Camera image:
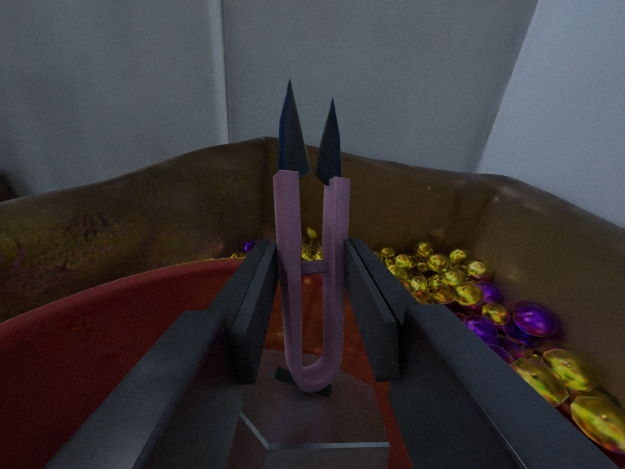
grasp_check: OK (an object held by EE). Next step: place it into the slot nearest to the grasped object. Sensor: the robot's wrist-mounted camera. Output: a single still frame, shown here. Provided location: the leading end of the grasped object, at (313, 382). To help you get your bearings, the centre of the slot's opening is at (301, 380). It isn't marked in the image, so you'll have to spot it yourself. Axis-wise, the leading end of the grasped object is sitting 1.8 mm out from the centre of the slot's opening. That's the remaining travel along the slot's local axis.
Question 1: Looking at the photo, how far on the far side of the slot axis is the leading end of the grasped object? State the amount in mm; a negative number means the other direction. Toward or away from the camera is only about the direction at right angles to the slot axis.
-2.7

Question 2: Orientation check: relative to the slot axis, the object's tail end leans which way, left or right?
left

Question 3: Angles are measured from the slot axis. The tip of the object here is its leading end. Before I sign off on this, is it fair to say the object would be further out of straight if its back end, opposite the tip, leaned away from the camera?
No

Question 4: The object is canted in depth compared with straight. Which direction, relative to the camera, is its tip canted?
Away from the camera

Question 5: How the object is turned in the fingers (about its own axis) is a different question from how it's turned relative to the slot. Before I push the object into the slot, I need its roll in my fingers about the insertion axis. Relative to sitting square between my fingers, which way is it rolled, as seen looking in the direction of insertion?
Counterclockwise

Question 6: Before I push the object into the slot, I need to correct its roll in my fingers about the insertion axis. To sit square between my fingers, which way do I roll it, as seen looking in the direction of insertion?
Clockwise

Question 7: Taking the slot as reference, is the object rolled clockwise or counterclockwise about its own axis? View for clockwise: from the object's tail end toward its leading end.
counterclockwise

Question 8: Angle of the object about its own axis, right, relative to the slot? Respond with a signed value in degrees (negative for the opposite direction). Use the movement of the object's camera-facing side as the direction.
36

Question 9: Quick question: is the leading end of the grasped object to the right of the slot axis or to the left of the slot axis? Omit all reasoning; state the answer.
right

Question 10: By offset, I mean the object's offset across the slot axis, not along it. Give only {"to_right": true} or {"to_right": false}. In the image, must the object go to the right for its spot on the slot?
{"to_right": false}

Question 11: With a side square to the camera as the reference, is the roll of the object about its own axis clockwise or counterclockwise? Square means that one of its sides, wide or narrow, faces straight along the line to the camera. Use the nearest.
counterclockwise

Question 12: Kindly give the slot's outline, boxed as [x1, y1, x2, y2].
[268, 366, 332, 398]

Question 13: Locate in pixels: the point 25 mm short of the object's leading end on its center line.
(313, 316)

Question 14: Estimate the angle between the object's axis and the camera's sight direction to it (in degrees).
52

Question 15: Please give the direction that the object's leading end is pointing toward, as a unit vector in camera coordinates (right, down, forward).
[0.01, 1.00, 0.01]

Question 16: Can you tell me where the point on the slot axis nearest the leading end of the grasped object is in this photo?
(302, 375)

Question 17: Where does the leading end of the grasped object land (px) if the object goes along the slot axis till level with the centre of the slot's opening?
(312, 387)
